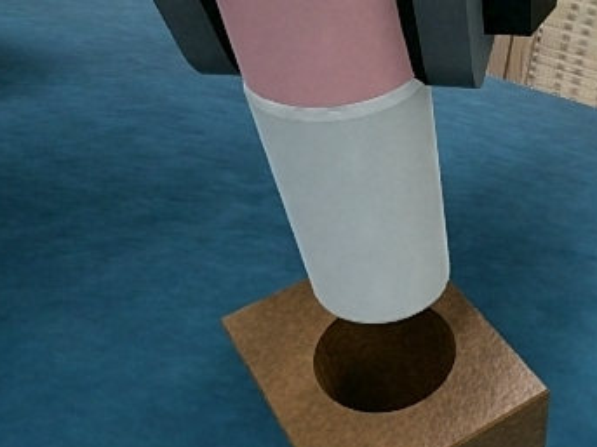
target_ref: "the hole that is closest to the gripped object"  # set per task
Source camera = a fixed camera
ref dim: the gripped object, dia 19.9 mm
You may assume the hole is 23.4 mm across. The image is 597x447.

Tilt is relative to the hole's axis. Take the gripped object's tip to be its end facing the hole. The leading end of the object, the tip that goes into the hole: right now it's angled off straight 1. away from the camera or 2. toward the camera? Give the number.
2

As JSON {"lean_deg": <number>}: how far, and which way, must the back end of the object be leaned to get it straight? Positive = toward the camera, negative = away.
{"lean_deg": 4}

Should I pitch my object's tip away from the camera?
Yes.

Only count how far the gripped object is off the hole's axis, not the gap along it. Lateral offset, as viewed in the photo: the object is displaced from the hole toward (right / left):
Right

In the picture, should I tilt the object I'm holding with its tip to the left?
No

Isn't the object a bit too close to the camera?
No
